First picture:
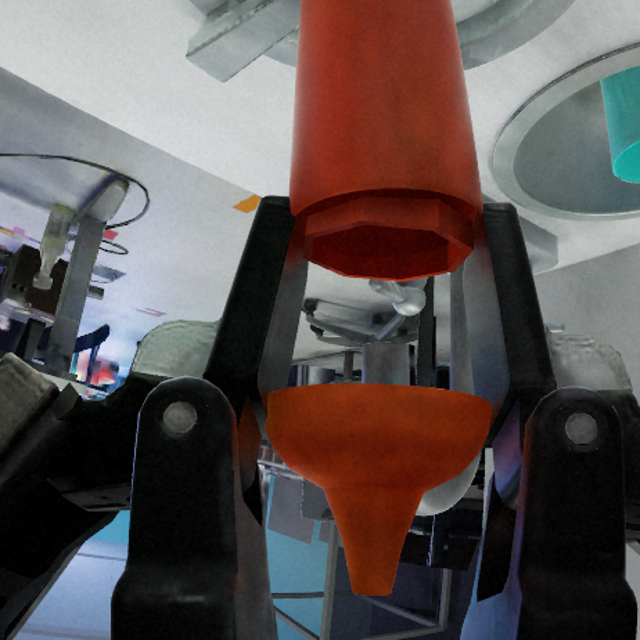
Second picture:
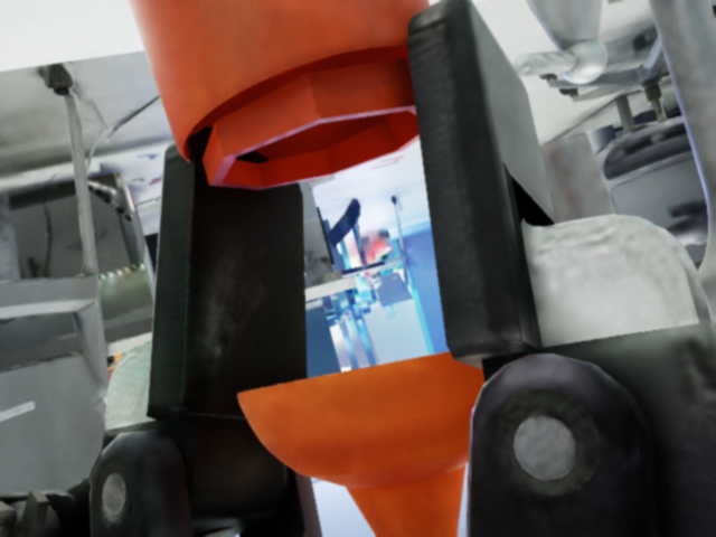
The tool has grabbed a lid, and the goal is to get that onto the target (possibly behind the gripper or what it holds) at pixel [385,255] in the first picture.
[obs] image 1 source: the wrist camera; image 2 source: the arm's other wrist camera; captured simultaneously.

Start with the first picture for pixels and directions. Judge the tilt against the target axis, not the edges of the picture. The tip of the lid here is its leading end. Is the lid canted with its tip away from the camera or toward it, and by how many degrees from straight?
Tip away from the camera, 10°
